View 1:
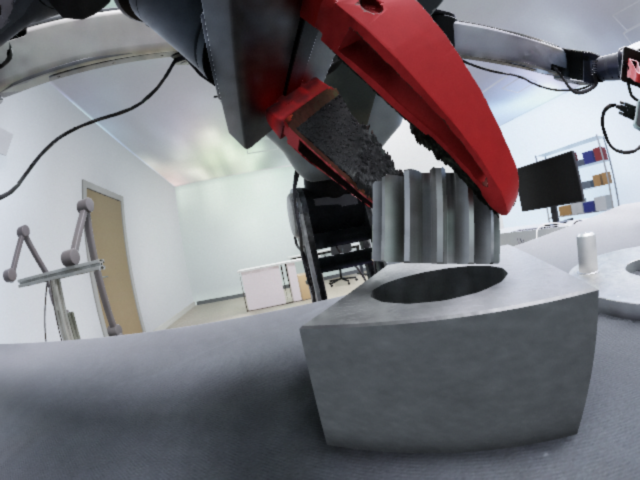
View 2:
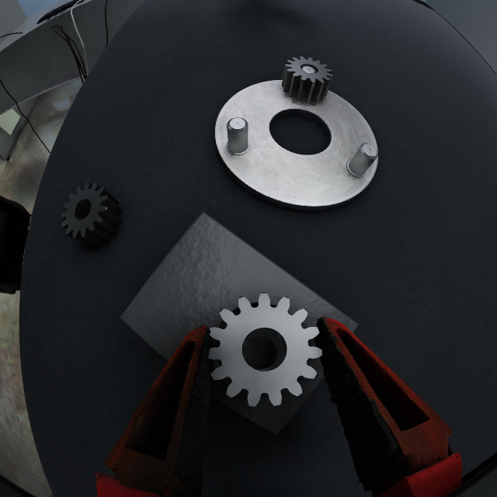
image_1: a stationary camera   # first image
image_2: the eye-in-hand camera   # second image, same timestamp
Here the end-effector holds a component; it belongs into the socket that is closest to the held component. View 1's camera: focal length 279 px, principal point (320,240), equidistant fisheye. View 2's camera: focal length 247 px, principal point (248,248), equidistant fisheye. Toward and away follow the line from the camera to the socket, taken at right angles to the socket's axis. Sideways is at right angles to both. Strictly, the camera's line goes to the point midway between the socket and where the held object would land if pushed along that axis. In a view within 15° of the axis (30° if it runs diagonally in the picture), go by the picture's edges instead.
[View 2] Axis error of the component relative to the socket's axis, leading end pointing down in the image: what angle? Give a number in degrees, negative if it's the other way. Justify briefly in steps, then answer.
Leading end at (260,352)
20 mm back along its center line: (263,350)
If it were straight, that would be at (263,361)
The difference has a component of 11.5 px up in the image
At about 2.58 px/mm, that's 11.5 / 2.58 = 4.5 mm
Its rear end leans asin(4.5 / 20) = 13° that way, so its leading end points down in the image
Answer: +13
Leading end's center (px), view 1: (435,262)
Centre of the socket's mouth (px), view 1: (438,281)
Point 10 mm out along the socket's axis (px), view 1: (434,251)
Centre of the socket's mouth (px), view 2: (259,349)
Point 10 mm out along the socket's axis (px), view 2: (260,353)
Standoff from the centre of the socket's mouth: 6.6 mm
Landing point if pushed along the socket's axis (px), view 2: (259,350)
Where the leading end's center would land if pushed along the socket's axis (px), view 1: (438,281)

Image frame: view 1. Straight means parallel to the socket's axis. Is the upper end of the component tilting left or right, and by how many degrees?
Right, 11 degrees
